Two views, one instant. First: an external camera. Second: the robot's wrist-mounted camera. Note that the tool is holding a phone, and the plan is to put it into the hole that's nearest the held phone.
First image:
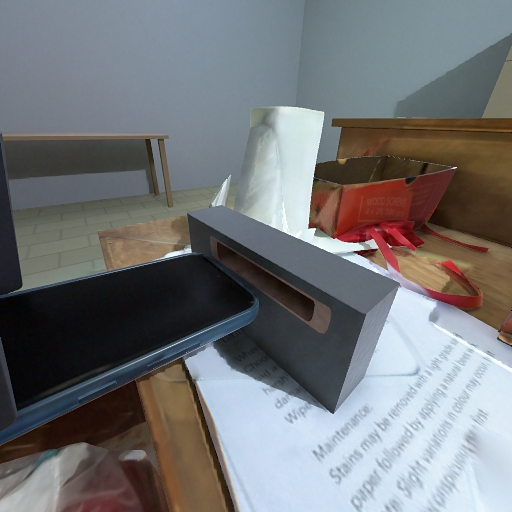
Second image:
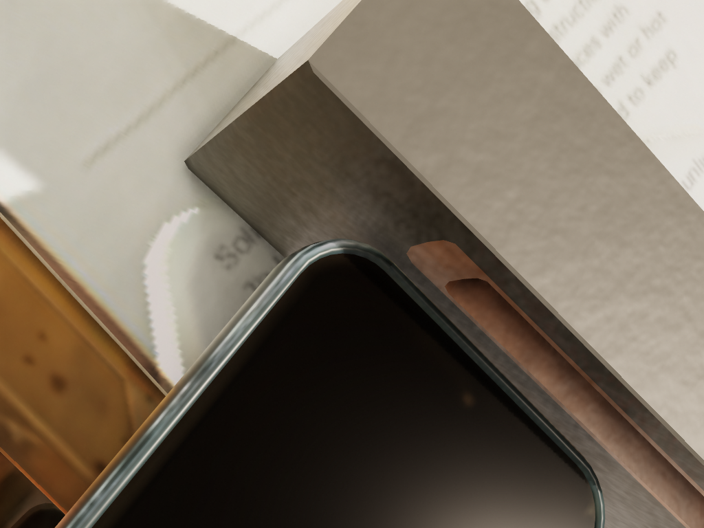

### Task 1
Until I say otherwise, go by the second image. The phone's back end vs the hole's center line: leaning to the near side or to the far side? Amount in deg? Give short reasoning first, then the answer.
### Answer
Leading end at (479, 360)
30 mm back along its center line: (390, 494)
If it were straight, that would be at (387, 496)
The difference has a component of 2.6 px to the near side
At about 1.01 px/mm, that's 2.6 / 1.01 = 2.6 mm
Its back end leans asin(2.6 / 30) = 5° that way, so its leading end points to the far side
Final answer: 5° to the near side

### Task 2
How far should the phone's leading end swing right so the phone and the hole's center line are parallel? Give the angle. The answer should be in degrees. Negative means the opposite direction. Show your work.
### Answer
Leading end at (479, 360)
30 mm back along its center line: (390, 494)
If it were straight, that would be at (387, 496)
The difference has a component of 2.9 px right
At about 5.89 px/mm, that's 2.9 / 5.89 = 0.5 mm
Its back end leans asin(0.5 / 30) = 1° that way, so its leading end points left
Final answer: +1

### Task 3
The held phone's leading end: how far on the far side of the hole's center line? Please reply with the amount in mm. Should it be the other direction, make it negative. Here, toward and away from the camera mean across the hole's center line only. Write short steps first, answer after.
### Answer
The second image: leading end at (479, 360), hole at (616, 434)
The first image: leading end at (229, 277), hole at (256, 275)
Let g be the gap along the axis, d the offset away from the second image's camera, and s the offset to the right in the second image
s ≈ -27.3 mm
In the second image it looks 1.3 mm out along the axis: 0.94 g + 0.33 d + 0.03 s = 1.3
In the first image it looks -6.5 mm across the axis (down is positive): 0.99 d + 0.16 s = -6.5
Solving: g = 3.0 mm, d = -2.2 mm
Final answer: -2.2
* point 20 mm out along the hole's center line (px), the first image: (229, 288)
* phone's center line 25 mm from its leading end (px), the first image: (195, 288)
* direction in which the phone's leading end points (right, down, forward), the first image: [0.77, -0.22, 0.60]
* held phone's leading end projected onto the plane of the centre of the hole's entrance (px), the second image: (487, 348)
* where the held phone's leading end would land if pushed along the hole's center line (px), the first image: (232, 276)

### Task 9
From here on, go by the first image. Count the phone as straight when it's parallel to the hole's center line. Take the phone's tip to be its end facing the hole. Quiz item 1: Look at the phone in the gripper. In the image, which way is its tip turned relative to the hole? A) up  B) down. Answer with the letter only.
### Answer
B

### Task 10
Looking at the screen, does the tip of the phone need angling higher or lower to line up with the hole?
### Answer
Higher
